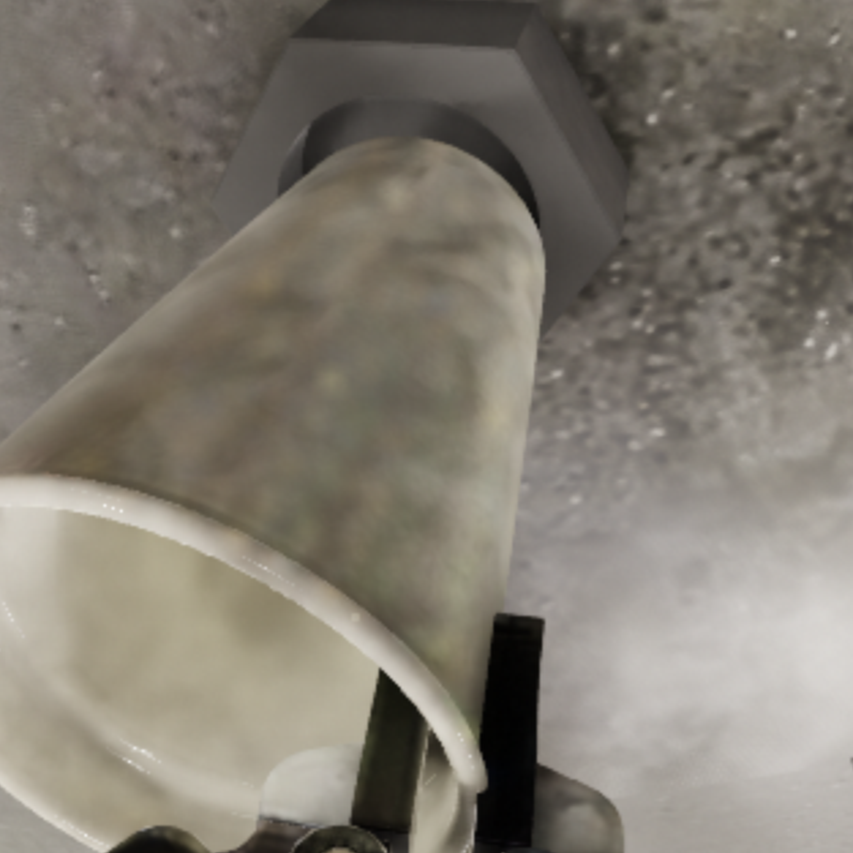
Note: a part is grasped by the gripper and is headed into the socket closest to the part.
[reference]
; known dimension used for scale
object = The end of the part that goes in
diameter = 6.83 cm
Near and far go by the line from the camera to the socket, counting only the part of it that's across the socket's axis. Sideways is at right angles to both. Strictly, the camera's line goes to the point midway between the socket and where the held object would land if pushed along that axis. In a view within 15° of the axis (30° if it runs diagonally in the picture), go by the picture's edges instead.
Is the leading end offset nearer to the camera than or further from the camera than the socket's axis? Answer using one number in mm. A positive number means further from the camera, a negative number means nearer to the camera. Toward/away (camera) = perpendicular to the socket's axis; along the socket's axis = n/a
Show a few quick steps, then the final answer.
Leading end at (413, 258), socket at (405, 220)
Gap along the axis ≈ 26.8 mm
Pushed straight in, it lands at (437, 207)
Its miss has a component of 25.8 px nearer to the camera
Scale that way ≈ 3.18 px/mm
Offset = 25.8 / 3.18 = 8.1 mm
Answer: -8.1
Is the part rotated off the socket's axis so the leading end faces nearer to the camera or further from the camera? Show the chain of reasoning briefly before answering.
Leading end at (413, 258)
50 mm back along its center line: (354, 368)
If it were straight, that would be at (357, 382)
The difference has a component of 11.3 px nearer to the camera
At about 3.67 px/mm, that's 11.3 / 3.67 = 3.1 mm
Its tail end leans asin(3.1 / 50) = 4° that way, so its leading end points further from the camera
Answer: Further
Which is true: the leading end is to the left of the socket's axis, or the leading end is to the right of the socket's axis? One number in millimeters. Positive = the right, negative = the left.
6.2
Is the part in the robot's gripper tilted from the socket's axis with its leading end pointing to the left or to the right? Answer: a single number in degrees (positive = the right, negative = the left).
2
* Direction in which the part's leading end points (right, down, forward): [0.21, -0.46, 0.86]
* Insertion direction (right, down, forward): [0.20, -0.52, 0.83]
